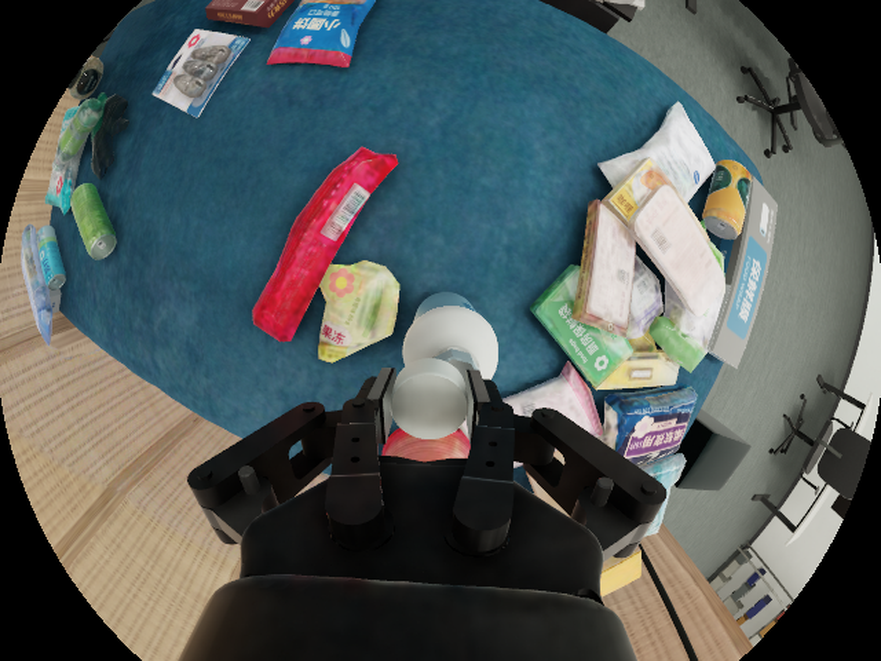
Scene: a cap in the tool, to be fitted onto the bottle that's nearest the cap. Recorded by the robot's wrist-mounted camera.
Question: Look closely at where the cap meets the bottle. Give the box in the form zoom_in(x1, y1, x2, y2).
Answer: zoom_in(360, 300, 550, 490)
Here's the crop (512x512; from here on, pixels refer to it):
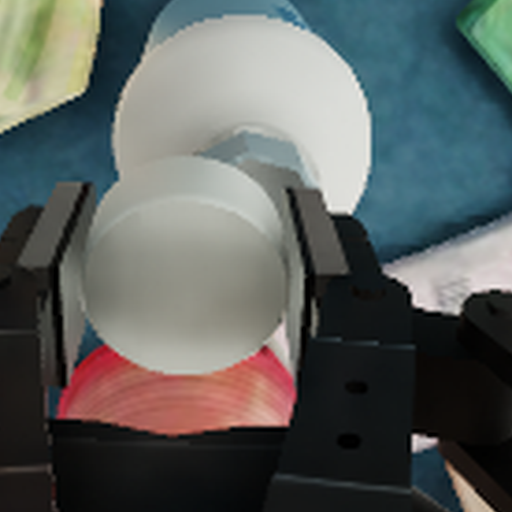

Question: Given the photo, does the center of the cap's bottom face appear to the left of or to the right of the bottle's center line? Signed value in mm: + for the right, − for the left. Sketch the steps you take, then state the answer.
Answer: Leading end at [186, 246], bottle at [255, 220]
Gap along the axis ≈ 19.0 mm
Pushed straight on, it lands at [187, 205]
Its miss has a component of 66.7 px to the left
Scale that way ≈ 4.83 px/mm
Offset = 66.7 / 4.83 = 13.8 mm
Answer: -13.8

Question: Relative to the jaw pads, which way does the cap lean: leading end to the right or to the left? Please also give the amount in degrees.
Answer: 1° left

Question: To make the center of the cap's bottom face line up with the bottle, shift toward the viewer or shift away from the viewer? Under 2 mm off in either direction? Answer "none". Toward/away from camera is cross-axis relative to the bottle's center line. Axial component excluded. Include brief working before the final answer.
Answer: Leading end at [186, 246], bottle at [255, 220]
Gap along the axis ≈ 19.0 mm
Pushed straight on, it lands at [187, 205]
Its miss has a component of 19.0 px toward the viewer
Scale that way ≈ 4.39 px/mm
Offset = 19.0 / 4.39 = 4.3 mm
Answer: Away

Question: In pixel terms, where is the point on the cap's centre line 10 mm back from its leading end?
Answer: [185, 272]

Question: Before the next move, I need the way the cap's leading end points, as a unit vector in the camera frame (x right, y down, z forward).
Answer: [-0.02, -0.28, 0.96]

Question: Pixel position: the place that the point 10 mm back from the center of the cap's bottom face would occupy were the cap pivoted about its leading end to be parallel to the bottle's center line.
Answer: [185, 271]

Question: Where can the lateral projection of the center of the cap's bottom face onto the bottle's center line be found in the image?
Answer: [261, 261]
